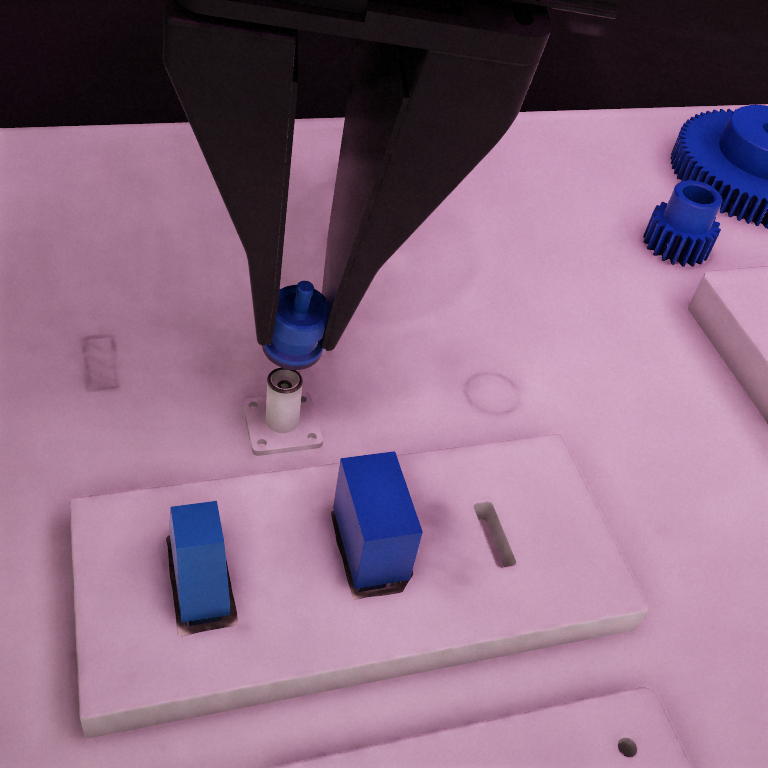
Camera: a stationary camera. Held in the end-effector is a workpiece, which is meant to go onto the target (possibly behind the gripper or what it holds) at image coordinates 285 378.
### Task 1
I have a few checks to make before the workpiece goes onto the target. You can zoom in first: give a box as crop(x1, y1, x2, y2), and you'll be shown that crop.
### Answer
crop(210, 220, 400, 410)
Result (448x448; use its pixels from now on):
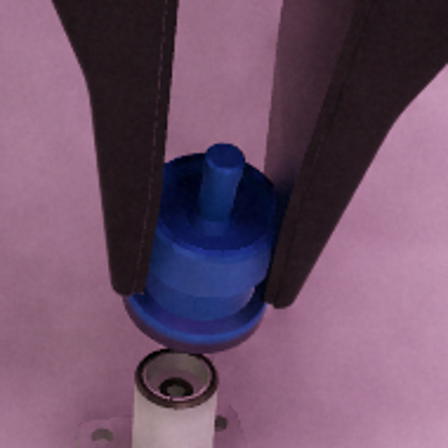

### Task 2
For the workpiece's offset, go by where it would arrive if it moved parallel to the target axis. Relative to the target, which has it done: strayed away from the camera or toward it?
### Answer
away

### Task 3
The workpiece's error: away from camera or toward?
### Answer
Away from the camera.

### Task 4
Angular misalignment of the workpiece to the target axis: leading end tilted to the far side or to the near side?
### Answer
Far side

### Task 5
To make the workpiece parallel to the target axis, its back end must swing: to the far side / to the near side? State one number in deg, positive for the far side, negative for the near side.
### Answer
9

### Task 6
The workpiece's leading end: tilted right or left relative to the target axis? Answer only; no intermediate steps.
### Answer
Left

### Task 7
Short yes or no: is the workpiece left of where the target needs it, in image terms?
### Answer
No

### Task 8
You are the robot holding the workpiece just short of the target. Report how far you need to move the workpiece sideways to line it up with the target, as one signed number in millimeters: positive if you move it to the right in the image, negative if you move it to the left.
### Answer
-1.2 mm

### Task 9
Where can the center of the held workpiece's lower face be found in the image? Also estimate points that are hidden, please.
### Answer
(194, 298)

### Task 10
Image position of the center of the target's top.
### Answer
(177, 374)

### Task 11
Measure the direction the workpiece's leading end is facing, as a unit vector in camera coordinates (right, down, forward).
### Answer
[-0.21, 0.56, 0.80]

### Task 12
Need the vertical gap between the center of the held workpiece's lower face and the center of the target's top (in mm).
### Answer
6.7 mm

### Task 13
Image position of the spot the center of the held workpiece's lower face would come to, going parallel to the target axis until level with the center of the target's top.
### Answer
(190, 345)
